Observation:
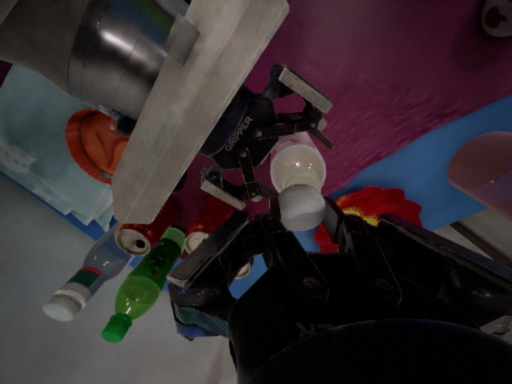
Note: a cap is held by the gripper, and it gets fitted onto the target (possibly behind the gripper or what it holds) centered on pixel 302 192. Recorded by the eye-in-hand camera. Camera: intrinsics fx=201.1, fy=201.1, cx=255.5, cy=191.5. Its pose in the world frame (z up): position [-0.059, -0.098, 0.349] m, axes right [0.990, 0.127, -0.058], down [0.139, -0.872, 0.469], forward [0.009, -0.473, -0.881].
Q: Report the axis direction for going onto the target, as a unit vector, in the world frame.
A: [0.00, 0.00, -1.00]
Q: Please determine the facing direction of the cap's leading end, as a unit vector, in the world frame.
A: [0.01, 0.00, -1.00]
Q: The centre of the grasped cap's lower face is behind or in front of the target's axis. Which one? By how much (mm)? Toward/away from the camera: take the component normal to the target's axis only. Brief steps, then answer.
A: Leading end at (299, 204), target at (302, 192)
Gap along the axis ≈ 31.8 mm
Pushed straight on, it lands at (294, 187)
Its miss has a component of 6.5 px toward the viewer
Scale that way ≈ 0.9 px/mm
Offset = 6.5 / 0.9 = 7.2 mm
So: 7.2 mm in front
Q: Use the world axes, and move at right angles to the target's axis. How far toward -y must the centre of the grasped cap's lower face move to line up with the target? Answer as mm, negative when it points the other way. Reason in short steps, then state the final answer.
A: Move to the right ≈ 6.1 mm, along [0.89, 0.45, 0.00]
Move away from the viewer ≈ 7.3 mm, along [0.45, -0.89, 0.00]
y: 6.1 × 0.45 + 7.3 × -0.89 = -3.8 mm
So: 3.8
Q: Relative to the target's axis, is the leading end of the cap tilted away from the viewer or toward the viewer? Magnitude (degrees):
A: 0°
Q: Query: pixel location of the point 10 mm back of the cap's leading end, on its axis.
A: (300, 211)
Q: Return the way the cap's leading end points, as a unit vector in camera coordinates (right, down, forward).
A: [0.06, -0.47, 0.88]
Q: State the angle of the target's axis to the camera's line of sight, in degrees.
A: 29
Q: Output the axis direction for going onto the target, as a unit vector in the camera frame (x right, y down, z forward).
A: [0.06, -0.47, 0.88]
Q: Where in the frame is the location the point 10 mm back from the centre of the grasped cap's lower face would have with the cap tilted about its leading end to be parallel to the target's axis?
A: (300, 211)
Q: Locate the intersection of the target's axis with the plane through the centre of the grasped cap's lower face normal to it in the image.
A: (308, 209)
